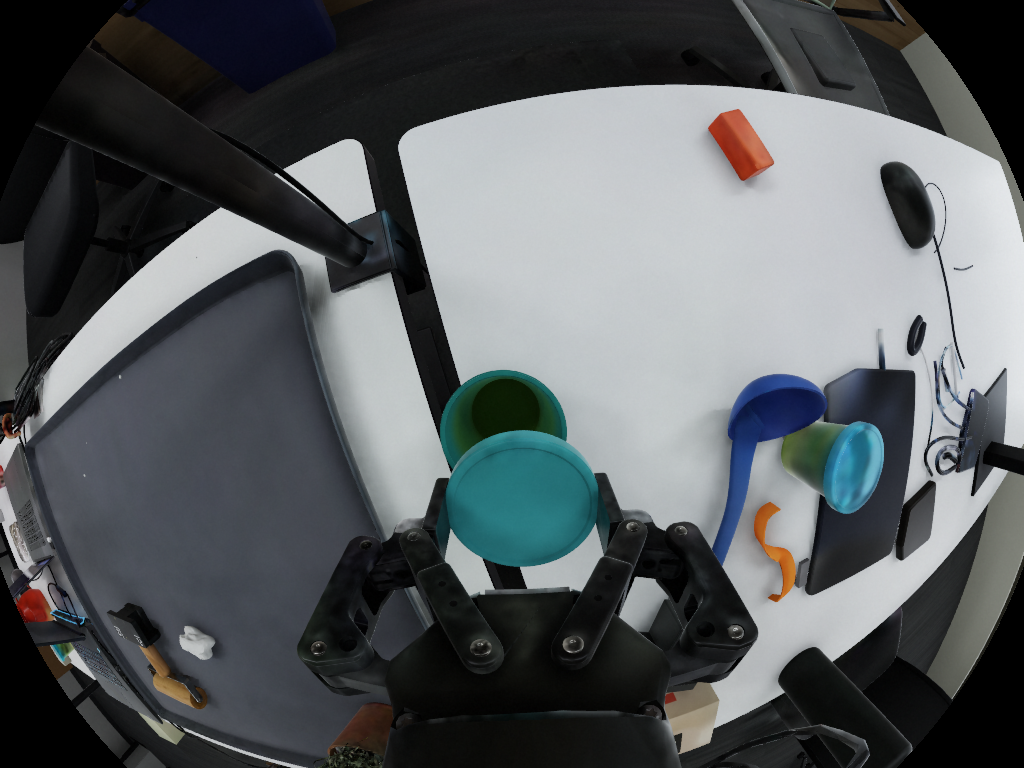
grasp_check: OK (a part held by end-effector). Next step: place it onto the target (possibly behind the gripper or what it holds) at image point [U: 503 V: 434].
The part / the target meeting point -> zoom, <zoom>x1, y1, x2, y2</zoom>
<zoom>370, 330, 680, 640</zoom>
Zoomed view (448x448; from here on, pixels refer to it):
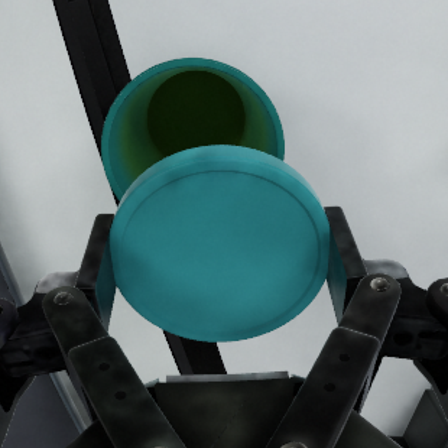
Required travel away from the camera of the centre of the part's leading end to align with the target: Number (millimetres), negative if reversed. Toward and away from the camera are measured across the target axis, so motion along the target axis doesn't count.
-27
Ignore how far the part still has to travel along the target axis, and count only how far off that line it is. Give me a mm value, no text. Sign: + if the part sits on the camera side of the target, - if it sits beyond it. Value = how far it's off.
-27
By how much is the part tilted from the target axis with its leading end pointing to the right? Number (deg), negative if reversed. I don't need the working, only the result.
0.5
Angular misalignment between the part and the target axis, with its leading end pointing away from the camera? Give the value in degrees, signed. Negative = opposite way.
-10.0
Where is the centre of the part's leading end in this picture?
(220, 244)
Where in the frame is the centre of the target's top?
(192, 151)
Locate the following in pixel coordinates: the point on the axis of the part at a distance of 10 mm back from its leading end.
(220, 261)
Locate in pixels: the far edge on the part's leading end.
(218, 326)
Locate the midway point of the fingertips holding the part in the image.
(219, 222)
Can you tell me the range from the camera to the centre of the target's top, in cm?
19.4 cm
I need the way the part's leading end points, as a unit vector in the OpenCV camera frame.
[0.01, -0.25, 0.97]
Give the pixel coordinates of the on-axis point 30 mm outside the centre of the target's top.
(189, 172)
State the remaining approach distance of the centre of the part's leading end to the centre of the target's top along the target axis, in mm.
Can't tell exactly when looking along the axis: roughly 9 to 29 mm. A look from the side would help.
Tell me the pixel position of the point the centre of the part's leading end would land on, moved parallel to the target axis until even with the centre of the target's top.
(218, 223)
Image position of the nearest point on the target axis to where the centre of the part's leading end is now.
(190, 165)
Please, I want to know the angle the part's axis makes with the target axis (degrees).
10.0°
